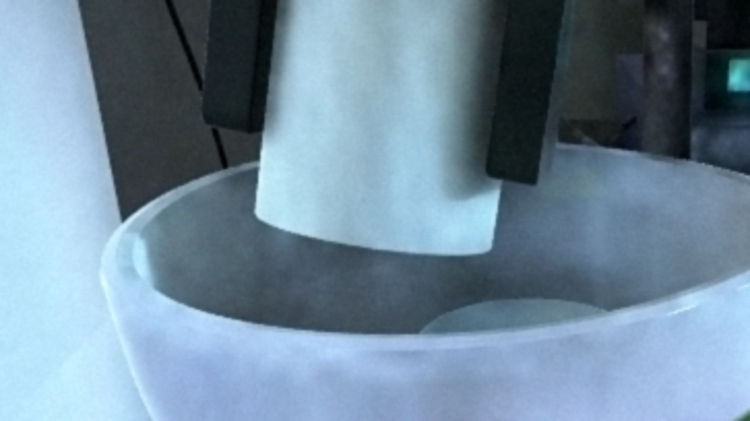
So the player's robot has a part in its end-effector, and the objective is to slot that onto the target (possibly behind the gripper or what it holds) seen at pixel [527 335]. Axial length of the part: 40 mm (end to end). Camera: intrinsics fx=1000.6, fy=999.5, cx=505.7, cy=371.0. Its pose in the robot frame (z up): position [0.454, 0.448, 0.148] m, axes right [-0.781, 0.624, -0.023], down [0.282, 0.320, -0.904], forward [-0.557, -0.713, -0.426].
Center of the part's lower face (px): (375, 230)
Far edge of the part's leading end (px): (379, 214)
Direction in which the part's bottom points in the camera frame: [-0.16, 0.95, 0.26]
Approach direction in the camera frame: [0.02, 0.90, 0.43]
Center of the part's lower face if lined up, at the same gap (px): (525, 230)
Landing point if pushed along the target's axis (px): (384, 333)
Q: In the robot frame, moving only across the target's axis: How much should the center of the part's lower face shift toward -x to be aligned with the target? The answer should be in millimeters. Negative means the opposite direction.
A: 16
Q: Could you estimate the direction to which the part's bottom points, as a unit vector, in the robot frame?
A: [0.25, 0.02, -0.97]
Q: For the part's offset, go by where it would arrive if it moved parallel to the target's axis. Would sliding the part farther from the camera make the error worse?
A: Yes
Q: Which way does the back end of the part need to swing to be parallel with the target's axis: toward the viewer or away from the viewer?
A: Toward
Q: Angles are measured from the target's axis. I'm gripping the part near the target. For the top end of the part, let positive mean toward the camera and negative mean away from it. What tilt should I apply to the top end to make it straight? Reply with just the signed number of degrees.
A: 9.1
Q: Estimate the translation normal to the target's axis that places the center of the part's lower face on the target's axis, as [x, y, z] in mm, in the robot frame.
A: [-16.0, 15.3, 0.0]
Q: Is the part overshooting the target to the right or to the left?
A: left
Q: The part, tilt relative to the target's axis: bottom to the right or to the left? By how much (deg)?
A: Left, 11.3°
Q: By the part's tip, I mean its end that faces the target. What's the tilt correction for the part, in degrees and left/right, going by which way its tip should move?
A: 11.3° right
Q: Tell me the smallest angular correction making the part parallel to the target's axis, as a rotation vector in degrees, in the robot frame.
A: [-1, 14, 0]
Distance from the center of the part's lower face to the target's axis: 22 mm
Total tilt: 14.5°
